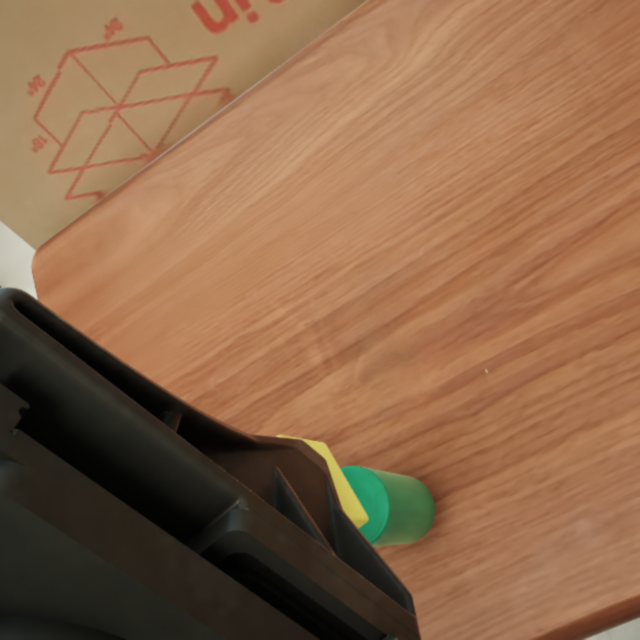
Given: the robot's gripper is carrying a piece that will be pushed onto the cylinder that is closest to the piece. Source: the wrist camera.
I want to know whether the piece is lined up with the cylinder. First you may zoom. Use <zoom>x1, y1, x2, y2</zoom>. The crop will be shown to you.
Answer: <zoom>200, 420, 400, 620</zoom>
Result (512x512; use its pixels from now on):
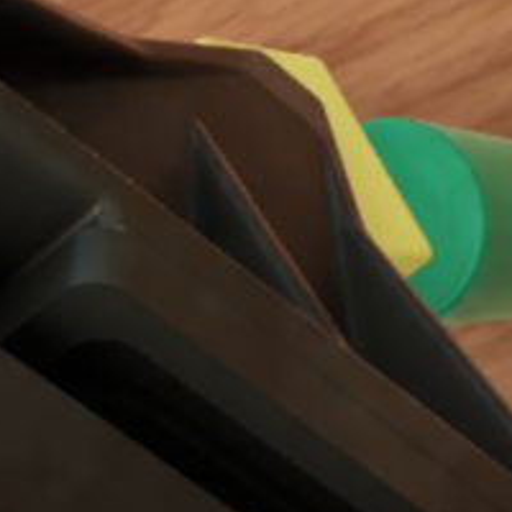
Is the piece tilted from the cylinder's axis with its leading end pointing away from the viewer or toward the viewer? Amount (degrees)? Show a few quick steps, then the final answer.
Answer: If it were straight, the piece would be seen about 26° from end-on
It's seen about 31° from end-on
Its back end leans 31 - 26 = 5° away from the viewer, so its leading end points toward the viewer
So: 5° toward
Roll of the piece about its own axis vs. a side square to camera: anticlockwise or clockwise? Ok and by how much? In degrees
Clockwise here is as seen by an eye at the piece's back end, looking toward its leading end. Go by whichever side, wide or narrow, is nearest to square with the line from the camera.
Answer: 32° anticlockwise
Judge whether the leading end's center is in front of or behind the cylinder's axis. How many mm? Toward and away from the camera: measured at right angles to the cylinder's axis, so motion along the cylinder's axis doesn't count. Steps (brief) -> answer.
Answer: Leading end at (298, 215), cylinder at (386, 221)
Gap along the axis ≈ 22.7 mm
Pushed straight on, it lands at (367, 217)
Its miss has a component of 19.3 px away from the viewer
Scale that way ≈ 6.46 px/mm
Offset = 19.3 / 6.46 = 3.0 mm
So: 3.0 mm behind
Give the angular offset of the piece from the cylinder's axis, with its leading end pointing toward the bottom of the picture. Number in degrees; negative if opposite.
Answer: -1
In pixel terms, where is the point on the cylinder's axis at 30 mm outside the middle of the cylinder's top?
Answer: (294, 219)
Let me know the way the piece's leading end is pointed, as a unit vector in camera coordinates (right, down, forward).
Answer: [0.51, 0.24, 0.83]
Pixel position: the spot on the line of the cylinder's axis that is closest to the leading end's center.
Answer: (319, 219)
